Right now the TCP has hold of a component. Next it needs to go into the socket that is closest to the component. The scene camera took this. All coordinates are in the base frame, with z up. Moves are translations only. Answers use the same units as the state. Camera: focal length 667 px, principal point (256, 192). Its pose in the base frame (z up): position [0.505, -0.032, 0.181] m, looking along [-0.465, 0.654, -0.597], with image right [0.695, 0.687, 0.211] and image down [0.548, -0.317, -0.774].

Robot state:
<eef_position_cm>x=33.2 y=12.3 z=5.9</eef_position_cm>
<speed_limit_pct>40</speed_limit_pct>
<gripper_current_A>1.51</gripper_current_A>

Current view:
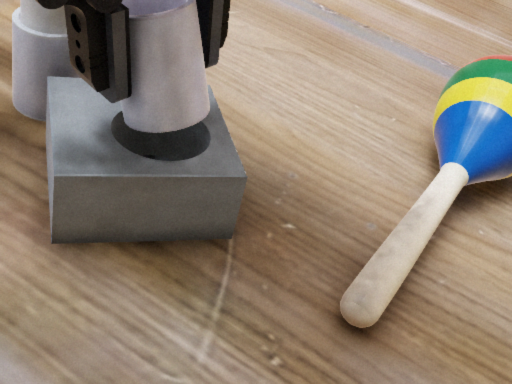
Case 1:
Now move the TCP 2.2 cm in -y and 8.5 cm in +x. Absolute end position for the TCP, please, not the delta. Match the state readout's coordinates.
x=41.7 y=10.1 z=5.9
